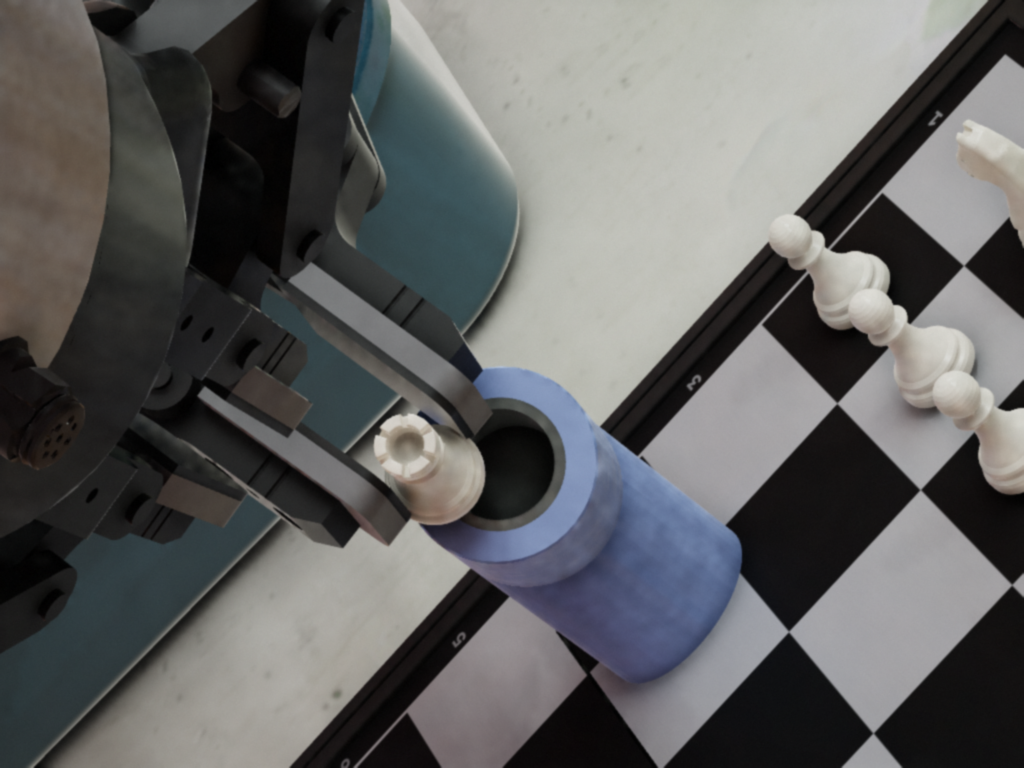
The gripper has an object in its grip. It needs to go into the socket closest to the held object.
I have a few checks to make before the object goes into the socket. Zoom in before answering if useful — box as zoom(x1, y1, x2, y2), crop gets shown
zoom(280, 270, 640, 630)
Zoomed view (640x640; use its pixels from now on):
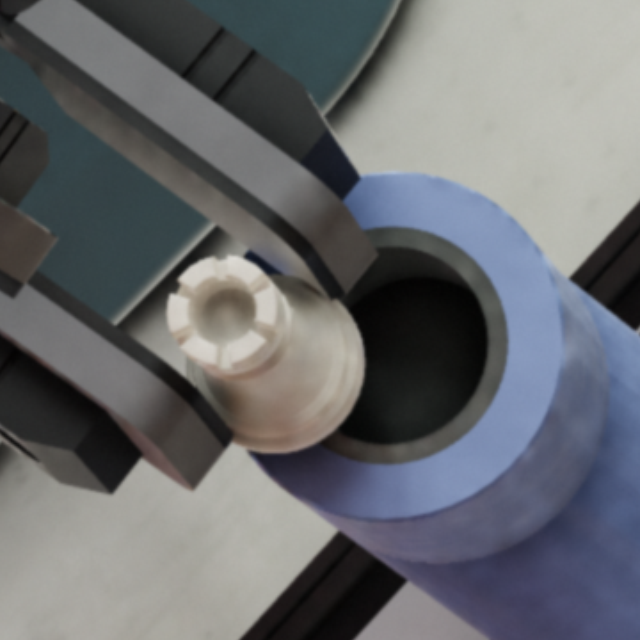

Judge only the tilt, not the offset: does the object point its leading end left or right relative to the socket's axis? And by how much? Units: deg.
Left, 1°

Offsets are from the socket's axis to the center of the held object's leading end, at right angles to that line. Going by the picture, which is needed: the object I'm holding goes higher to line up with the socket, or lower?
higher

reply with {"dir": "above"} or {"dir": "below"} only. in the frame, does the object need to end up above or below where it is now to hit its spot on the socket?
{"dir": "above"}

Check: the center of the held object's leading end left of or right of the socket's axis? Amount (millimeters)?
Left, 9.3 mm

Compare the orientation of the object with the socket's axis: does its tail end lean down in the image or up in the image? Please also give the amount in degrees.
Up, 1°

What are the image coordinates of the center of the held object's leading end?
[278, 366]

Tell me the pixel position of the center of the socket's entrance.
[388, 345]

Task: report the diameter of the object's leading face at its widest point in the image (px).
178 px

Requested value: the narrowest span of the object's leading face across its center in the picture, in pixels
171 px

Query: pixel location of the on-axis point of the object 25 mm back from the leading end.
[229, 318]

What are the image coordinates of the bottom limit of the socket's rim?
[388, 444]

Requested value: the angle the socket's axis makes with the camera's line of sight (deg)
14°

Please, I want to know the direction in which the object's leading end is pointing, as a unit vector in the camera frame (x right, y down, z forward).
[0.16, 0.21, 0.96]

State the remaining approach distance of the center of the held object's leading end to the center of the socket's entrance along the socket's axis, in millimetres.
Hard to tell when looking along the axis: roughly 0 to 58 mm. A look from the side would help.

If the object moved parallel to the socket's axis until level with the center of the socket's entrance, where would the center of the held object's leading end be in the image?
[295, 381]

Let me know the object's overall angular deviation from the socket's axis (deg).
1°
